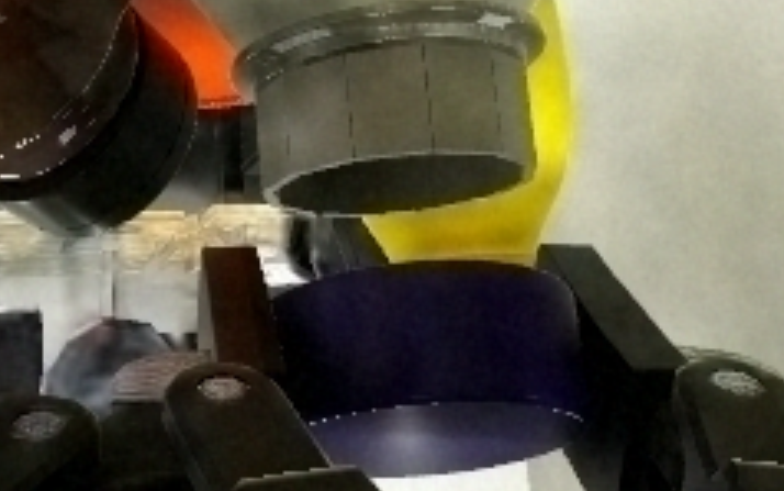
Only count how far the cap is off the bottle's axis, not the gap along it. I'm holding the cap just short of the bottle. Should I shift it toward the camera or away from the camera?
I should shift it toward the camera.
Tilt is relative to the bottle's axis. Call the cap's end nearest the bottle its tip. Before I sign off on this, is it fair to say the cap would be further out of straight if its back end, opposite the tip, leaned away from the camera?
No
